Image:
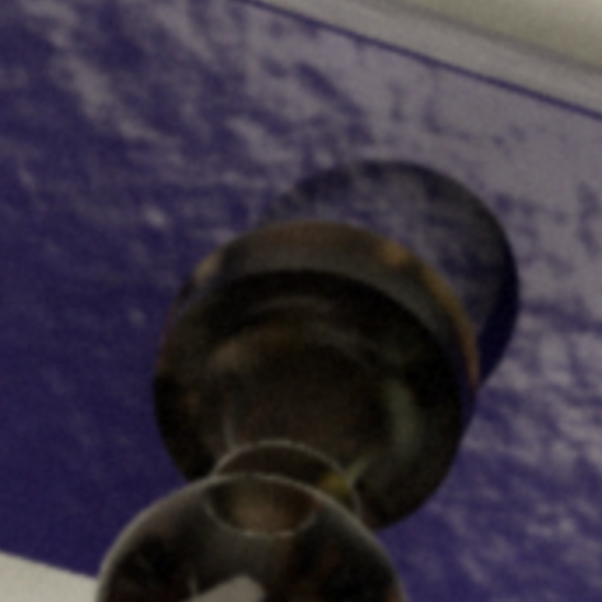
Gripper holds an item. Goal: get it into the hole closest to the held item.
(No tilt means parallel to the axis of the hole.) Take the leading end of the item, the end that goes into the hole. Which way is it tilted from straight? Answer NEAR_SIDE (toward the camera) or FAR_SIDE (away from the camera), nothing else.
NEAR_SIDE
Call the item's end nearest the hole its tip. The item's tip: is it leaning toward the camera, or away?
toward
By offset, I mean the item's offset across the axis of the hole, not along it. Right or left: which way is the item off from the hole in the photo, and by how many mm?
Left, 6 mm
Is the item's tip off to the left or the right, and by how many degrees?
The right, 13°
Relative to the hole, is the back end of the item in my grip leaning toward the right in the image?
No
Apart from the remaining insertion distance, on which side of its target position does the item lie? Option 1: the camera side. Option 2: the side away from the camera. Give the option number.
1
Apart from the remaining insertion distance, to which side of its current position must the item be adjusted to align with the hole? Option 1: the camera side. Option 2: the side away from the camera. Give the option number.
2
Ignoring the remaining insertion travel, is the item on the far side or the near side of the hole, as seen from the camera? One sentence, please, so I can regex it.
It is on the near side.
